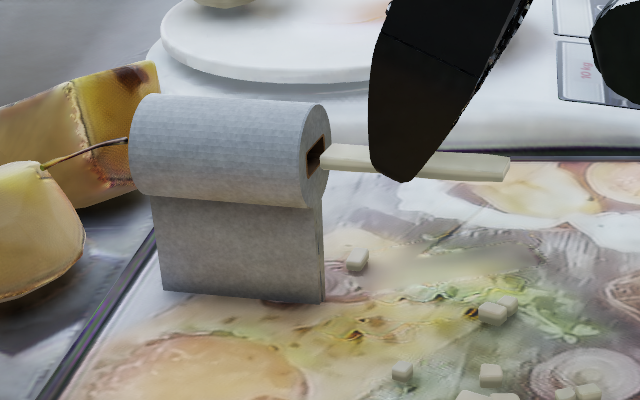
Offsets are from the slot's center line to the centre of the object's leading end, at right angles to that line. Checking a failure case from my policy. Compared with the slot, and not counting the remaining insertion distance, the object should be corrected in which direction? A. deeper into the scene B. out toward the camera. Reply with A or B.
B
